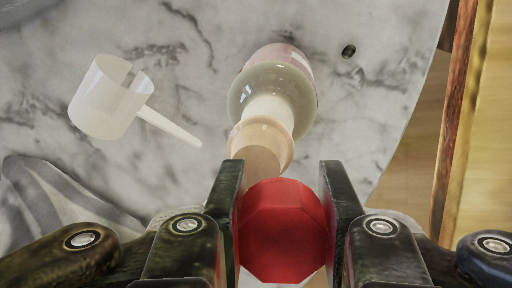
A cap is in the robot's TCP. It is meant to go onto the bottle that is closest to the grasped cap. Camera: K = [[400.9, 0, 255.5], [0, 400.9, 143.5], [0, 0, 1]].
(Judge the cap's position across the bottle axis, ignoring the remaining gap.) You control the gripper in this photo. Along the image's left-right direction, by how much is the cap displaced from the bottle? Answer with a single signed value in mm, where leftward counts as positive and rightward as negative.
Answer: -10 mm

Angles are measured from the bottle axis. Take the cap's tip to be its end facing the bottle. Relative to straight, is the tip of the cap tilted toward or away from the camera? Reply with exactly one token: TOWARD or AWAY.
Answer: TOWARD

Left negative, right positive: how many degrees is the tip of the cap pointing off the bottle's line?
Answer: -4°
